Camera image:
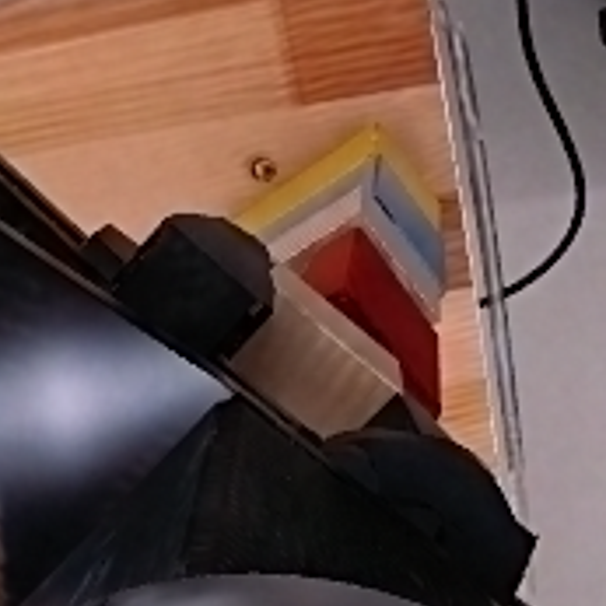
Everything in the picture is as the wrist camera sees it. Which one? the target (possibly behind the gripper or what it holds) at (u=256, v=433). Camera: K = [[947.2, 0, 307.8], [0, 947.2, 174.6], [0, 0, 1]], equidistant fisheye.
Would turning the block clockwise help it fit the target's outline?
Yes.
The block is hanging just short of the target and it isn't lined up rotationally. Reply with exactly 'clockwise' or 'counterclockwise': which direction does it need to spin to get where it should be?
clockwise
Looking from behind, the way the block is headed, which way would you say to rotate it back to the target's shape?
Clockwise.
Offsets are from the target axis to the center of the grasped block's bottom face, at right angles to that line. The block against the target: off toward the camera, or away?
toward the camera
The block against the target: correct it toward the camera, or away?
away
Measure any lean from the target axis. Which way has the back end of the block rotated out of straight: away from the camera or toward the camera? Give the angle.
Toward the camera, 11°
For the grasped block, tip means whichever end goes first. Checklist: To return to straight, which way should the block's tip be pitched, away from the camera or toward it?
The tip should be pitched 11° toward the camera.
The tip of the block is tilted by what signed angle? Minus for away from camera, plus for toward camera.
-11°
